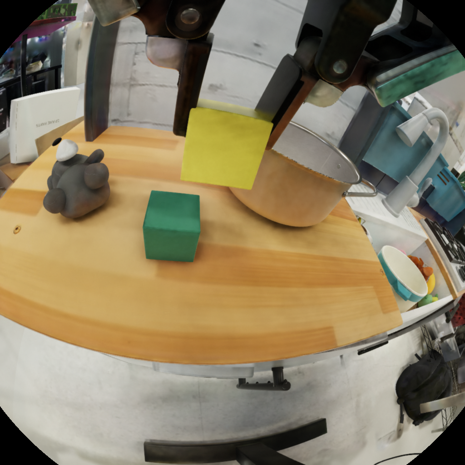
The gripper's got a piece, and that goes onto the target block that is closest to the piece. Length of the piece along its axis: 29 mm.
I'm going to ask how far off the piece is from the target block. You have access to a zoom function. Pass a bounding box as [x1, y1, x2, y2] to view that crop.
[90, 80, 280, 270]
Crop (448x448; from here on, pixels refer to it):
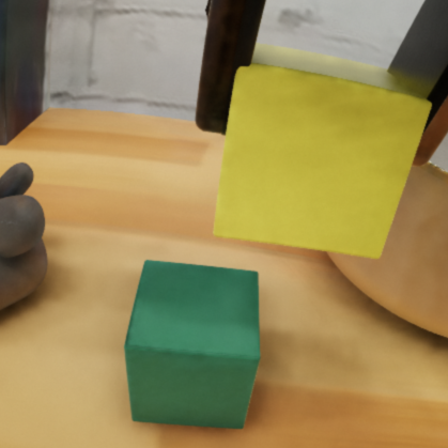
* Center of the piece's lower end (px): [295, 211]
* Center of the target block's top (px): [196, 304]
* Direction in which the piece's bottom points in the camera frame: [-0.23, 0.71, 0.66]
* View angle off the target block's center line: 46°
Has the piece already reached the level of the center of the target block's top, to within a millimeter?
No
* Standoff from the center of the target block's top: 28.2 mm
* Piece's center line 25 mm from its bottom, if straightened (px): [330, 91]
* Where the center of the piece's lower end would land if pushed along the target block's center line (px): [268, 313]
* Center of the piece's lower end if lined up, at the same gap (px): [210, 197]
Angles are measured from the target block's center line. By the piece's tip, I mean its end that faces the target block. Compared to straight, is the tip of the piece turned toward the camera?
Yes
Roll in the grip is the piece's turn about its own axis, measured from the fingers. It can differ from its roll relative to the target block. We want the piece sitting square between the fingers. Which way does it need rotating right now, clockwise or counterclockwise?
It needs rotating counterclockwise, by 2°.
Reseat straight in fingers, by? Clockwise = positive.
-2°
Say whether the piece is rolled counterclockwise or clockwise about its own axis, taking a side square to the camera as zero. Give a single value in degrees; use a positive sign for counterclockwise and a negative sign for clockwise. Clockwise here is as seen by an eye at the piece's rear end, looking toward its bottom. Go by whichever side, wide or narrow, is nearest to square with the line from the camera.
7
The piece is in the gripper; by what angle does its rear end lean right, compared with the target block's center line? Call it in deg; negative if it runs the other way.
-2
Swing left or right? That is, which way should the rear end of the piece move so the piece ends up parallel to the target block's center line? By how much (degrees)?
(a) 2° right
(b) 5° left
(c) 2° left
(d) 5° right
a
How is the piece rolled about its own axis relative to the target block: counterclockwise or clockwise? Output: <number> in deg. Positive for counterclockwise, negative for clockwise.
-3
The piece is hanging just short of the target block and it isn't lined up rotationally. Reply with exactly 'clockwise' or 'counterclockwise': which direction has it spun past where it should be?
clockwise
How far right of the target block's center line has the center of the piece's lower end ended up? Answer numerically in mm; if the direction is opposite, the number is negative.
16.6
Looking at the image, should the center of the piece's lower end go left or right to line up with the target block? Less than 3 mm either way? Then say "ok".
Left
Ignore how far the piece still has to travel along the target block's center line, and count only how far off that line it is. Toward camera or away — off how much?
0.9 mm away from the camera.
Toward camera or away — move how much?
0.9 mm toward the camera.
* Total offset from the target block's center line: 16.6 mm
